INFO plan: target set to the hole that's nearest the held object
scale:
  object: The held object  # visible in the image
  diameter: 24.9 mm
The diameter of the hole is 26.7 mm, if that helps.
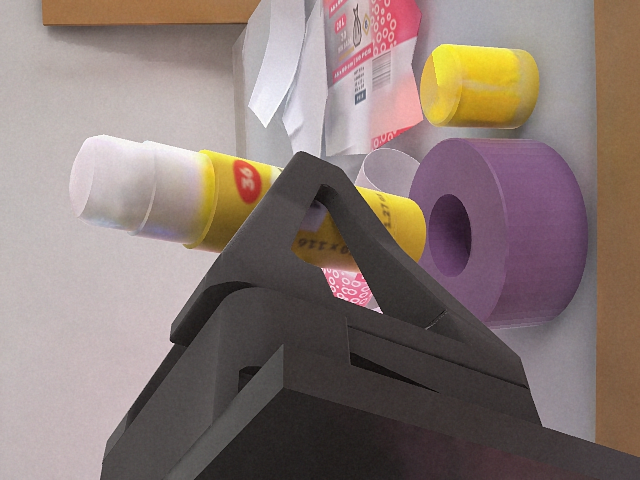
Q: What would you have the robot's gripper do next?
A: Tilt the held object's rear end 10 degrees toward the bottom of the picture and 16 degrees away from the viewer, pivoting on its leading end. Shift the held object 2.1 mm away from the viewer. Then slide it straight in.
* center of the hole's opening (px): [448, 235]
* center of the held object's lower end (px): [399, 238]
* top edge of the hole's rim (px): [446, 193]
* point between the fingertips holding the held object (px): [299, 195]
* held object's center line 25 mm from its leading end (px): [334, 225]
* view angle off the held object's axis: 49 degrees
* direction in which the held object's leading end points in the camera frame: [0.81, 0.14, 0.56]
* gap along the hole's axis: 18.5 mm
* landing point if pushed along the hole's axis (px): [452, 235]
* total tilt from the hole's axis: 18 degrees
